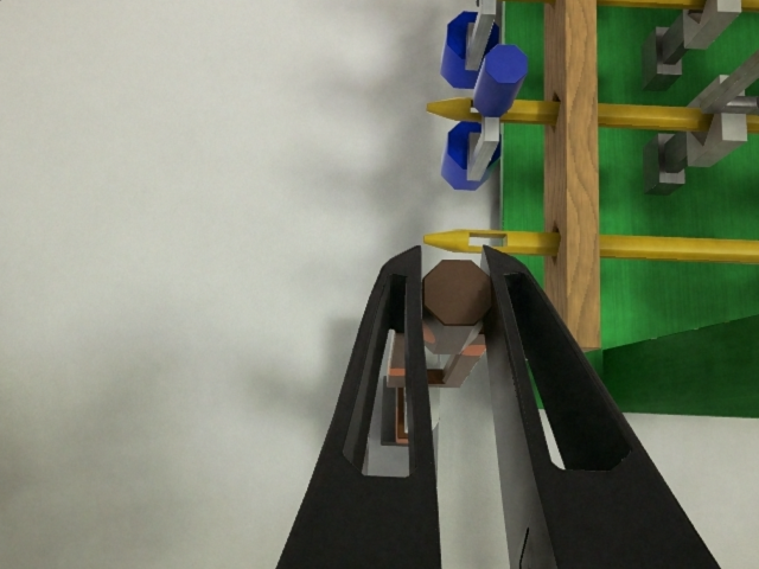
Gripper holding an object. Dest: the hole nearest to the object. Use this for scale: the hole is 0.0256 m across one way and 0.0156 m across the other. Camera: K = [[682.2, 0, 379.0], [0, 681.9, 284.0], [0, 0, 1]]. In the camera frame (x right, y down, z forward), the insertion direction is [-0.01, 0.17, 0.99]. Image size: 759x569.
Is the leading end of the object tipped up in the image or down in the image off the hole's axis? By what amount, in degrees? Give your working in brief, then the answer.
Leading end at (409, 415)
50 mm back along its center line: (420, 387)
If it were straight, that would be at (419, 418)
The difference has a component of 31.4 px up in the image
At about 3.61 px/mm, that's 31.4 / 3.61 = 8.7 mm
Its rear end leans asin(8.7 / 50) = 10° that way, so its leading end points down in the image
=> Down, 10°

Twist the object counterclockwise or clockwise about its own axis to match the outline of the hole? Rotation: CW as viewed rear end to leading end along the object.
Clockwise

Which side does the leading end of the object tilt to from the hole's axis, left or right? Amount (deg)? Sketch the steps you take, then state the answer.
Leading end at (409, 415)
50 mm back along its center line: (420, 387)
If it were straight, that would be at (419, 418)
The difference has a component of 1.7 px right
At about 3.55 px/mm, that's 1.7 / 3.55 = 0.5 mm
Its rear end leans asin(0.5 / 50) = 1° that way, so its leading end points left
=> Left, 1°

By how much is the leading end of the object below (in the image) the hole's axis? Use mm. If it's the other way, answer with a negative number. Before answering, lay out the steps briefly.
Leading end at (409, 415), hole at (402, 411)
Gap along the axis ≈ 13.9 mm
Pushed straight in, it lands at (407, 414)
Its miss has a component of 3.2 px down in the image
Scale that way ≈ 2.73 px/mm
Offset = 3.2 / 2.73 = 1.2 mm
=> +1.2
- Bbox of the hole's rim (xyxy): [380, 375, 424, 447]
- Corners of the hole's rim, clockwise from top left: (383, 375), (424, 377), (422, 447), (380, 445)
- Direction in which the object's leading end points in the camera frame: [-0.02, 0.34, 0.94]
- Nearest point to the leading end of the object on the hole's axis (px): (404, 411)
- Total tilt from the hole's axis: 10°
